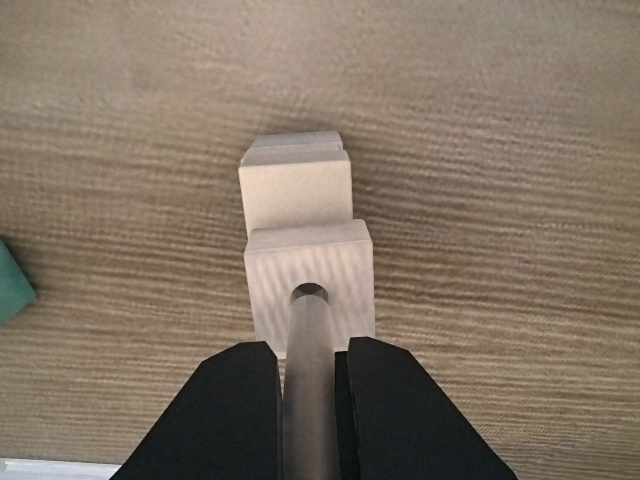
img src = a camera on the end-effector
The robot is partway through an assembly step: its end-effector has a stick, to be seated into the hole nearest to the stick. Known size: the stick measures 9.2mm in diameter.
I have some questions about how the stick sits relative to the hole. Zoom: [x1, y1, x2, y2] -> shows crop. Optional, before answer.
[200, 240, 390, 430]
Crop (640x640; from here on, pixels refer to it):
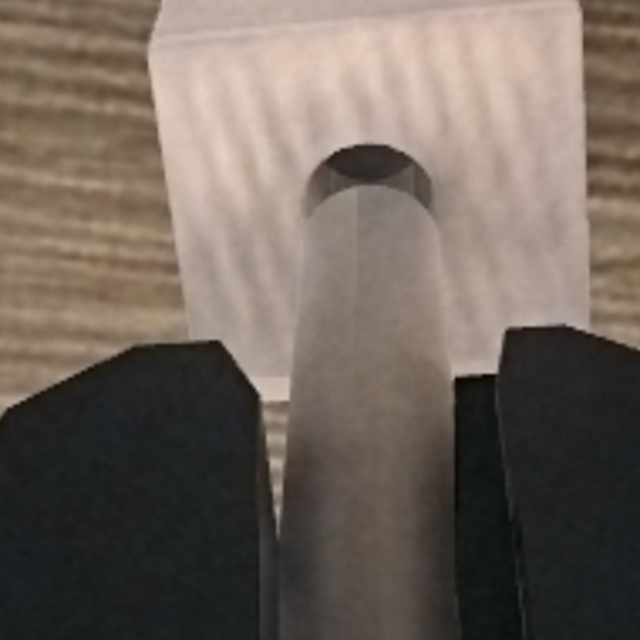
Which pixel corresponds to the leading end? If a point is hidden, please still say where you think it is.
(370, 243)
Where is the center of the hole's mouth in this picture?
(369, 207)
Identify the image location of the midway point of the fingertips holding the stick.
(373, 504)
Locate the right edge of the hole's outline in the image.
(436, 206)
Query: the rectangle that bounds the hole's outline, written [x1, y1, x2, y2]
[303, 147, 436, 264]
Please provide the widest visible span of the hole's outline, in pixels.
133
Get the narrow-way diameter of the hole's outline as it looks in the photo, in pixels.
116
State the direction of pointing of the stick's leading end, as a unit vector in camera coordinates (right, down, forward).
[-0.02, -0.37, 0.93]
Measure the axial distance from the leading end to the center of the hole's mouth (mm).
9.2
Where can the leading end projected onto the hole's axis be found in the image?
(369, 275)
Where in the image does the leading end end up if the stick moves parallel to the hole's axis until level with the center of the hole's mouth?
(370, 177)
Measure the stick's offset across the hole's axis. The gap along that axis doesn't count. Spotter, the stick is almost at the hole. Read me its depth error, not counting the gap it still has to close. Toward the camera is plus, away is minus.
+2.4 mm
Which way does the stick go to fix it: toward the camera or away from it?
Away from the camera, 2.4 mm.
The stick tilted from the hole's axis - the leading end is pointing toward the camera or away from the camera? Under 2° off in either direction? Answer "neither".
neither
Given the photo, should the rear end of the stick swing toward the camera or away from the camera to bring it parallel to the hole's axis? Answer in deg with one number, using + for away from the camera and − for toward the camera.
0
